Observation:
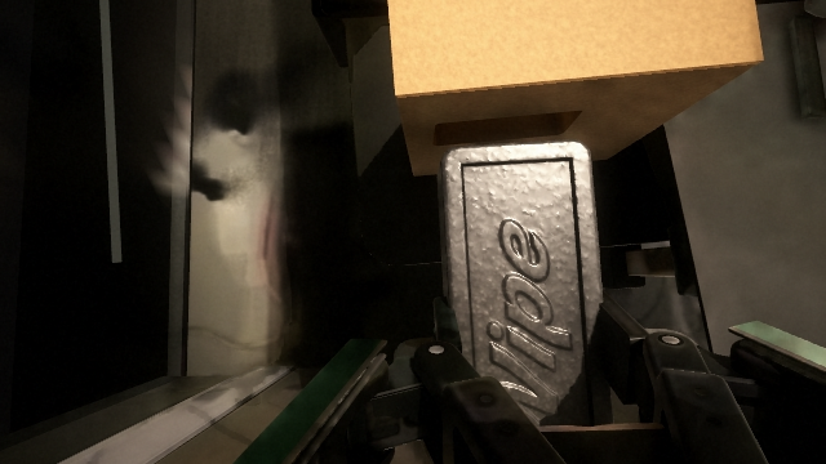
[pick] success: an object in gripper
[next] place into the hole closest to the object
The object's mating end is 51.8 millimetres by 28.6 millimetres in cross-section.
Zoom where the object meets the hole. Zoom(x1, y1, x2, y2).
zoom(230, 50, 640, 460)
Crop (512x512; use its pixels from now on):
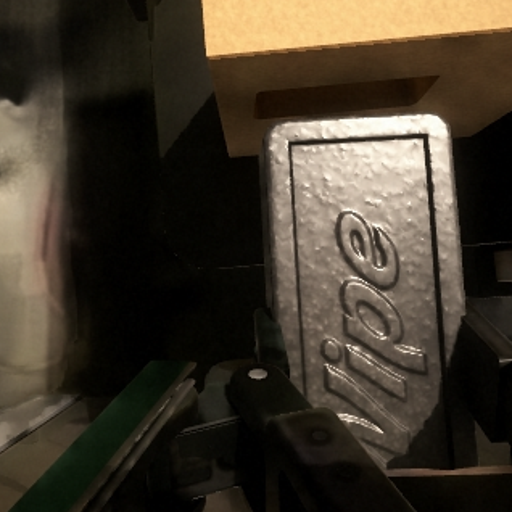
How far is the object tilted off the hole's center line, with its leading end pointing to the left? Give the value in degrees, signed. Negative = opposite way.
-2
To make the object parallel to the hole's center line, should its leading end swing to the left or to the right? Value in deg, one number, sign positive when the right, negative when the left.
-2
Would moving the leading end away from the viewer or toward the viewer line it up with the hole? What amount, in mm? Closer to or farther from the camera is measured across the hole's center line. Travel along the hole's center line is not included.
away, 4 mm
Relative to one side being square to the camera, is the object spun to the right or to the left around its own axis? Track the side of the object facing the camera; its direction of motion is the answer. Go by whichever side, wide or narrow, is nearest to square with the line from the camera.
right
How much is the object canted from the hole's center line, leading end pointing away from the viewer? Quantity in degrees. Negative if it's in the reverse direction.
1
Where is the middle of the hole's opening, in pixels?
x=340, y=99
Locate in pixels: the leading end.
x=345, y=124
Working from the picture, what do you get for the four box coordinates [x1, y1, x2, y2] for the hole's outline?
[253, 74, 443, 120]
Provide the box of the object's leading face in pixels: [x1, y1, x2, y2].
[266, 105, 440, 140]
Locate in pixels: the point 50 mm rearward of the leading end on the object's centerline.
x=357, y=296
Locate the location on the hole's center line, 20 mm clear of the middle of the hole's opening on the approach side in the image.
x=346, y=164
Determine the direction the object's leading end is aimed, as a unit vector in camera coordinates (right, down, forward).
[-0.05, -0.99, 0.10]
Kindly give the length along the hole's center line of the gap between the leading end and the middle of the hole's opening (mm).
9 mm
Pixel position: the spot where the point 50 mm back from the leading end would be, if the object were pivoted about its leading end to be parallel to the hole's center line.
x=362, y=295
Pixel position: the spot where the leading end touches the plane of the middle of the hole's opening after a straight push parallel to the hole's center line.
x=342, y=95
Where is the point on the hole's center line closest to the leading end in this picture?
x=342, y=127
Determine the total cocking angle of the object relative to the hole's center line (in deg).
2 deg
